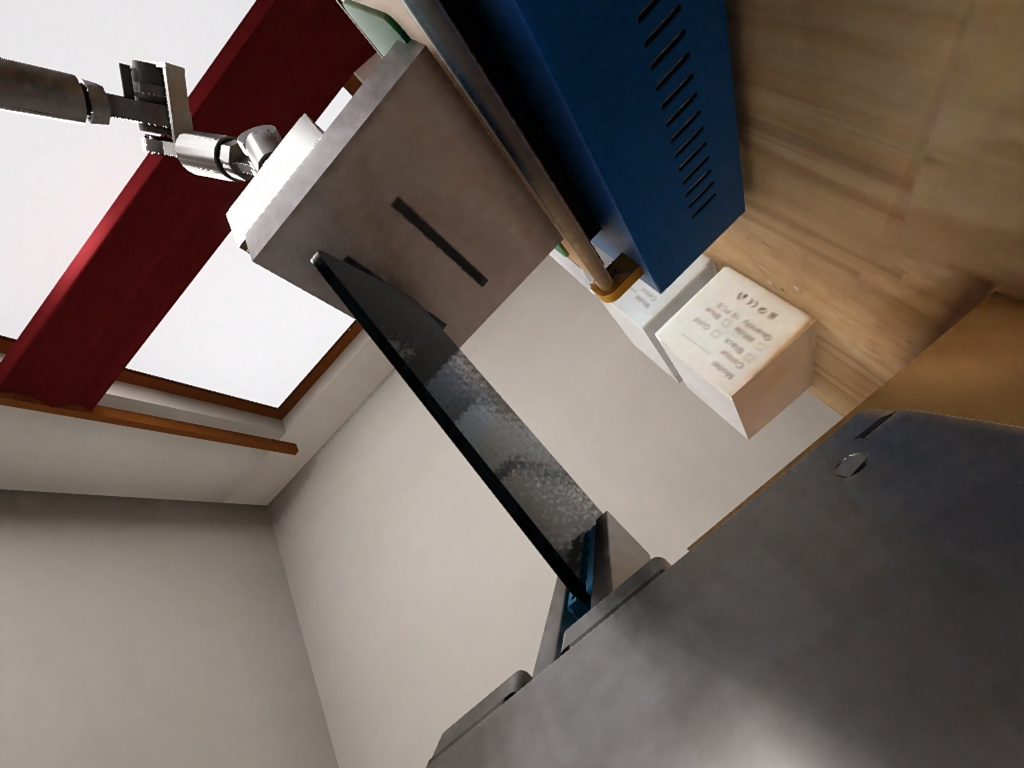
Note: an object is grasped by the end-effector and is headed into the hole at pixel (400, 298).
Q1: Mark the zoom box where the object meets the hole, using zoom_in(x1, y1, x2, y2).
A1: zoom_in(40, 40, 590, 590)
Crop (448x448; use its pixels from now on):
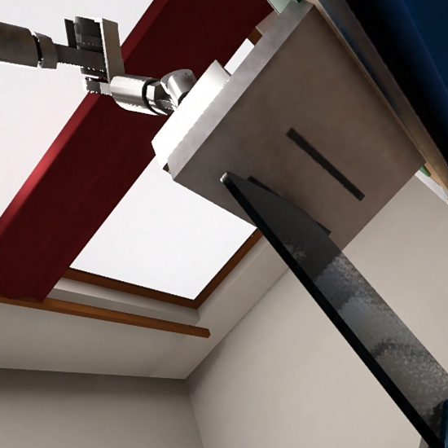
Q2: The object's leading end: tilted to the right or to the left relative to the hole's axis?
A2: left
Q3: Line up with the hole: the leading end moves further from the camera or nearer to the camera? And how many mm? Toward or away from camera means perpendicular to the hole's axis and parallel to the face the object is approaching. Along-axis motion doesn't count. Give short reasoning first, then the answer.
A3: Leading end at x=268, y=195, hole at x=293, y=210
Gap along the axis ≈ 12.8 mm
Pushed straight in, it lands at x=261, y=185
Its miss has a component of 37.3 px nearer to the camera
Scale that way ≈ 1.38 px/mm
Offset = 37.3 / 1.38 = 27.0 mm
=> further, 27.0 mm
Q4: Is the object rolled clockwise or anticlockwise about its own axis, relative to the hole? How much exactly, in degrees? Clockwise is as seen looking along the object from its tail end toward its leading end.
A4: anticlockwise, 1°
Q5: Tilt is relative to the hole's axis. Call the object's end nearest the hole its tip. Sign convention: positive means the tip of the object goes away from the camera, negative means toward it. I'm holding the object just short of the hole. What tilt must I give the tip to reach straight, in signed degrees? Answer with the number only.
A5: 17
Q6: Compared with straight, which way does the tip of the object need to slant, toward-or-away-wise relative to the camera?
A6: Away from the camera
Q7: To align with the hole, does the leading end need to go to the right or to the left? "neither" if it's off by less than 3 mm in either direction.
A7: right
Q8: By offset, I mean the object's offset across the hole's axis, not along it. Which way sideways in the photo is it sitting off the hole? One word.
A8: left
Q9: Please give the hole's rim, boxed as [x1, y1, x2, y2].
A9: [244, 175, 331, 237]
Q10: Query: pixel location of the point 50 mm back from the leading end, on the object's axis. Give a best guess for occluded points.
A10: x=316, y=253
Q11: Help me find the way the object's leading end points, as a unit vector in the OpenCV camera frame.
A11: [-0.63, -0.71, 0.32]
